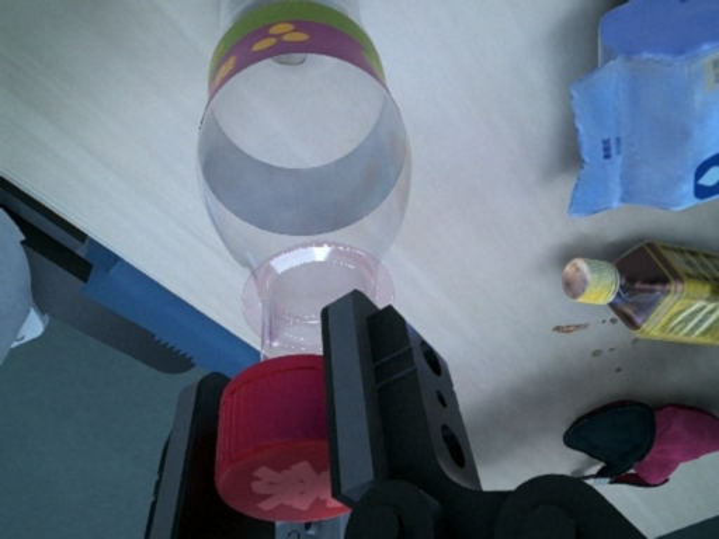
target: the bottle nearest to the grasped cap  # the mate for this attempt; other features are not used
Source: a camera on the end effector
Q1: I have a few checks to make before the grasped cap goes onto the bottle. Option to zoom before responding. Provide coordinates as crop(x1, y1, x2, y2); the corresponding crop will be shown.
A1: crop(90, 239, 390, 539)
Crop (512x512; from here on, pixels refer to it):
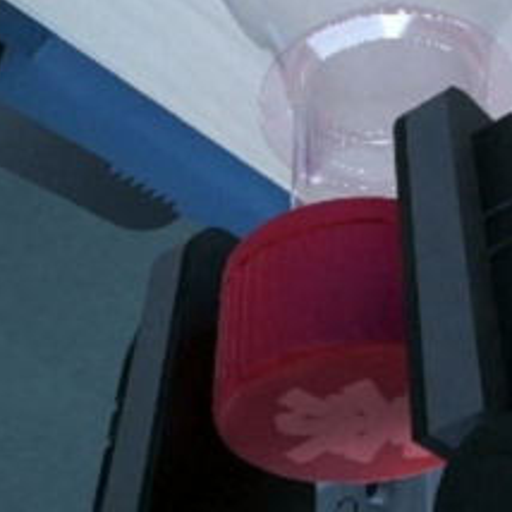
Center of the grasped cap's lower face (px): x=360, y=281
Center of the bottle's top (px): x=400, y=203
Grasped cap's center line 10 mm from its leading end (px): x=362, y=364
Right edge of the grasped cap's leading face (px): x=493, y=271
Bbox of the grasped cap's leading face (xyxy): [223, 195, 493, 352]
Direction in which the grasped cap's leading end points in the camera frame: [-0.10, -0.67, 0.74]
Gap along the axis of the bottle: 0.84 cm
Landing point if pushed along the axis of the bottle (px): x=357, y=220
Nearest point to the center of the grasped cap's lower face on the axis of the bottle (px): x=406, y=263
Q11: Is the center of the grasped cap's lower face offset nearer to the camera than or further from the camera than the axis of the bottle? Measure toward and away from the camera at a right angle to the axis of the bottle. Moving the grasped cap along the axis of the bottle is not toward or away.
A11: Further
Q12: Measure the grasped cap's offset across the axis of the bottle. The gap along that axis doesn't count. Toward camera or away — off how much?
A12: 2.4 mm away from the camera.
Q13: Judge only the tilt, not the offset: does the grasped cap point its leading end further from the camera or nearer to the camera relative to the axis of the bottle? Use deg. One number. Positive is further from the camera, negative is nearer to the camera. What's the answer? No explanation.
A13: 0
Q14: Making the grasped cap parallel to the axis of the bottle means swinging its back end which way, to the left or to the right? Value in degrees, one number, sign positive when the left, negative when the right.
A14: -1
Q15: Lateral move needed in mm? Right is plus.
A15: 5.1 mm
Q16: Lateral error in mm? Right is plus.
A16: -5.1 mm
